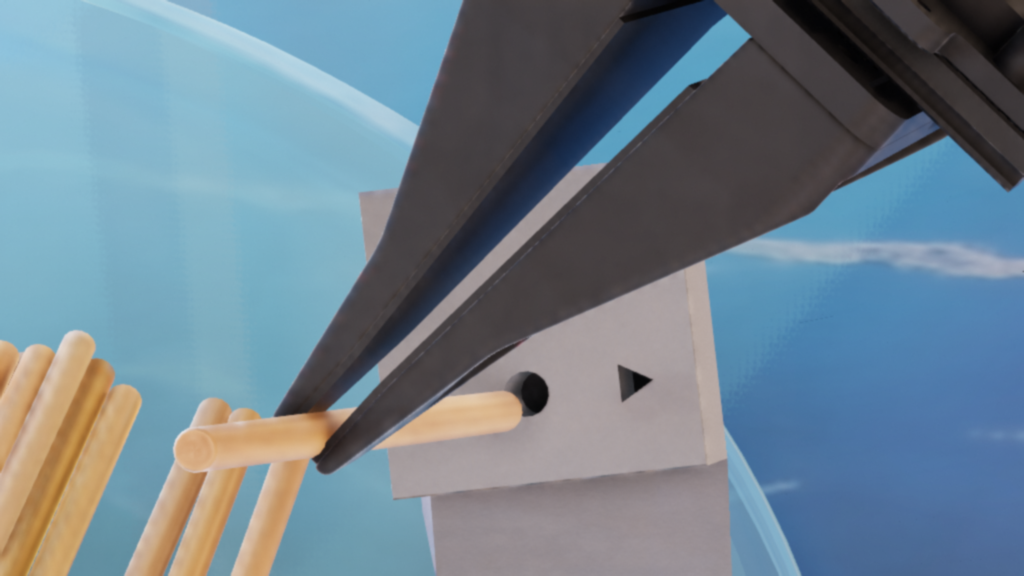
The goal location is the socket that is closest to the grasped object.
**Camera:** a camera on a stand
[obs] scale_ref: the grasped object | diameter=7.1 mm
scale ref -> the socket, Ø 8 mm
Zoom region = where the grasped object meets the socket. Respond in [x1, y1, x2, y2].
[420, 330, 560, 470]
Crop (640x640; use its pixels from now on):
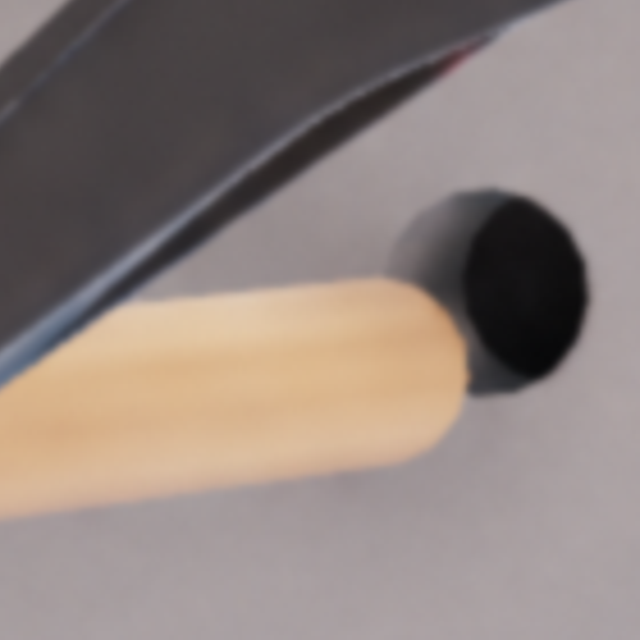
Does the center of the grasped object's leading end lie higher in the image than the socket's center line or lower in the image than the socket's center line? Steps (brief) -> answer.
Leading end at x=376, y=371, socket at x=485, y=292
Gap along the axis ≈ 15.1 mm
Pushed straight in, it lands at x=429, y=364
Its miss has a component of 72.0 px down in the image
Scale that way ≈ 25.84 px/mm
Offset = 72.0 / 25.84 = 2.8 mm
=> lower
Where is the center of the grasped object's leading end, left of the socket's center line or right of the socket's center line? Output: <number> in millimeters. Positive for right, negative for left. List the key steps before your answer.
Leading end at x=376, y=371, socket at x=485, y=292
Gap along the axis ≈ 15.1 mm
Pushed straight in, it lands at x=429, y=364
Its miss has a component of 56.5 px left
Scale that way ≈ 25.61 px/mm
Offset = 56.5 / 25.61 = 2.2 mm
=> -2.2
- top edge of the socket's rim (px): x=485, y=187
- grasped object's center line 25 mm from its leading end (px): x=285, y=383
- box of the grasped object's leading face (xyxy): [283, 278, 468, 465]
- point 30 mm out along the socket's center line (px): x=380, y=304
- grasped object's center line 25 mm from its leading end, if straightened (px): x=283, y=384
